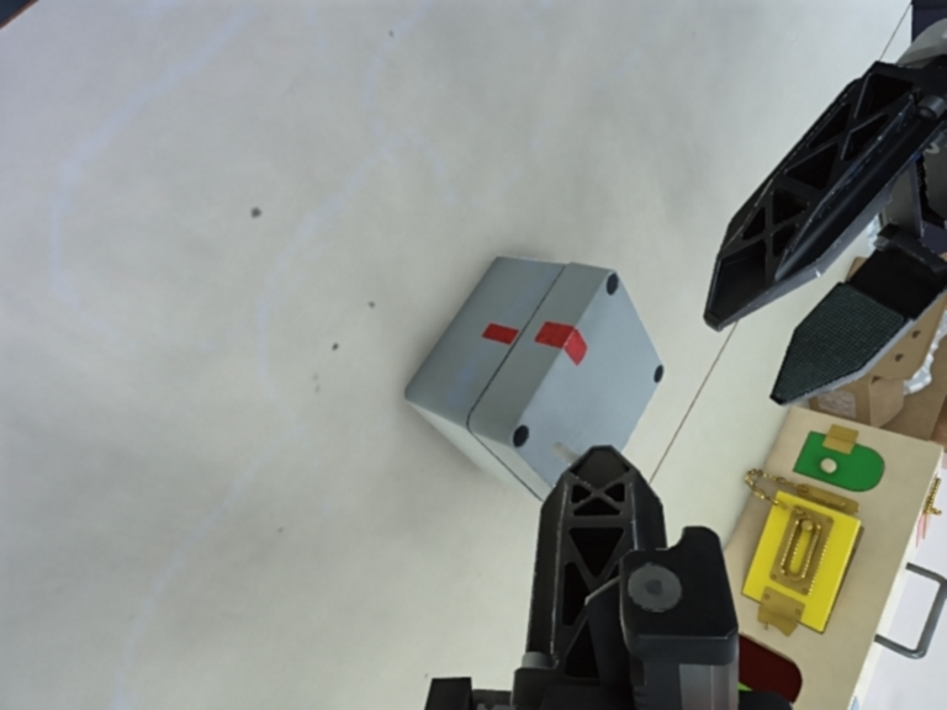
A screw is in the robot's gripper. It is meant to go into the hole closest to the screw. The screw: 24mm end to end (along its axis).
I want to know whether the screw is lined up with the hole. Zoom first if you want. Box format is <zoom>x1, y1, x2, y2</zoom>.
<zoom>450, 360, 600, 510</zoom>
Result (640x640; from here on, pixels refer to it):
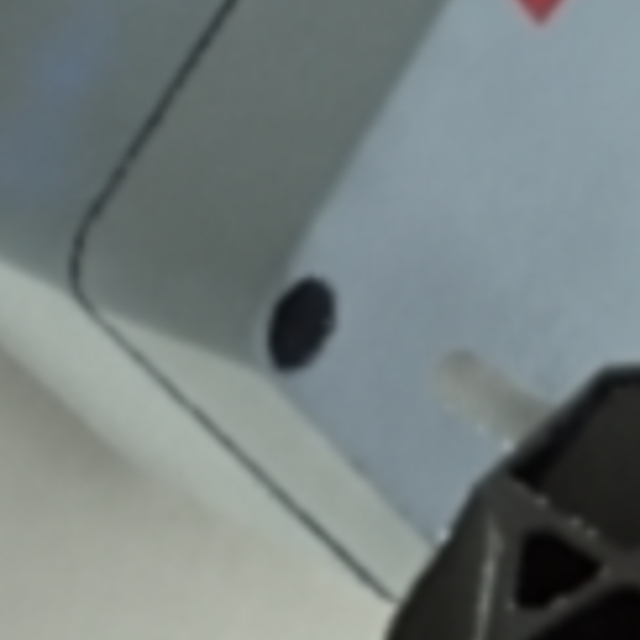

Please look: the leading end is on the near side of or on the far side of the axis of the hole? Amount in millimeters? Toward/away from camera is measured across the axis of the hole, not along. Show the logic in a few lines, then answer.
Leading end at (448, 372), hole at (303, 324)
Gap along the axis ≈ 20.5 mm
Pushed straight in, it lands at (240, 285)
Its miss has a component of 73.3 px to the near side
Scale that way ≈ 7.62 px/mm
Offset = 73.3 / 7.62 = 9.6 mm
So: 9.6 mm to the near side

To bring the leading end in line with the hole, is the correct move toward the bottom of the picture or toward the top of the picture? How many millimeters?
0.9 mm down

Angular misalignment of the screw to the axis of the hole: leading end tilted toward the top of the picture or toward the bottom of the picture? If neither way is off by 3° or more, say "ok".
Up
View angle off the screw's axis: 50°
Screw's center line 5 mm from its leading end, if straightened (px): (504, 395)
